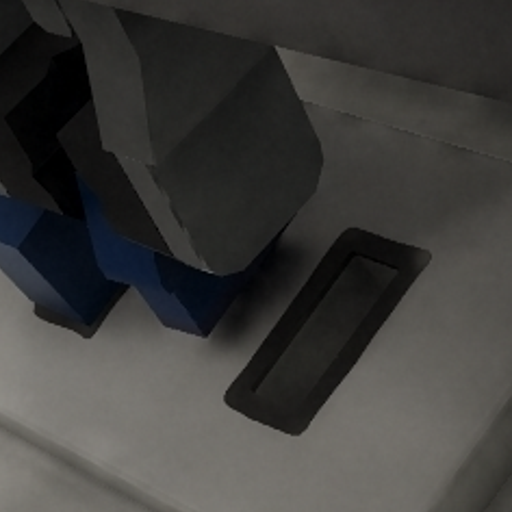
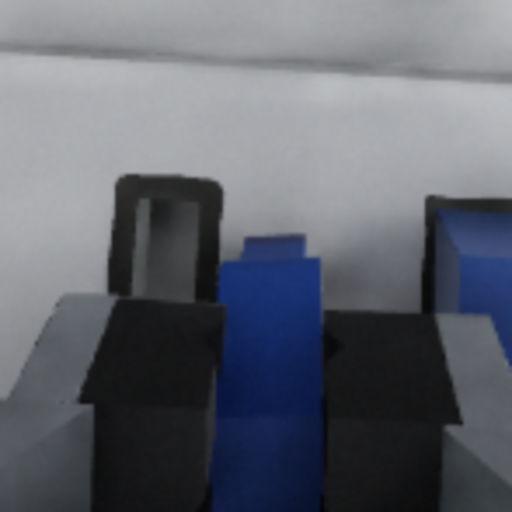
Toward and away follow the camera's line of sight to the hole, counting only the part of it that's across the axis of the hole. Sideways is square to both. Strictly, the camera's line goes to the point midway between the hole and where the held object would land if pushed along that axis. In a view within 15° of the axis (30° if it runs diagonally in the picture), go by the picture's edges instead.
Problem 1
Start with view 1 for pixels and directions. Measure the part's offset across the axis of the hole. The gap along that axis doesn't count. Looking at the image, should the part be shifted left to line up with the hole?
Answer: No
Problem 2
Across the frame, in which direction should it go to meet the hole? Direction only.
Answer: right
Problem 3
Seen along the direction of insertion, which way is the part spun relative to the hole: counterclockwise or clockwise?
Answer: It's spun counterclockwise.
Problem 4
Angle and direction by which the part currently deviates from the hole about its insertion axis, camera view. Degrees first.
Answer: 6° counterclockwise
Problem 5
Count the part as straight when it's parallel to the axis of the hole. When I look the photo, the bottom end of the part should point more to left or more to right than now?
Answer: right
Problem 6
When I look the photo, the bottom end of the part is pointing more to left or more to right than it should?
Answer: left
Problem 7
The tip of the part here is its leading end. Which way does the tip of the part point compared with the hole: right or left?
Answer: Left
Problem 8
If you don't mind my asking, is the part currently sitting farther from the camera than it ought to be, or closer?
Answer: farther
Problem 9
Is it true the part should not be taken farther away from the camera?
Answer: Yes
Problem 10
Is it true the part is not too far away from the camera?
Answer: No
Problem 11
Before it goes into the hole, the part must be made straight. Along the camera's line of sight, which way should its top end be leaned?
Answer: Toward the camera
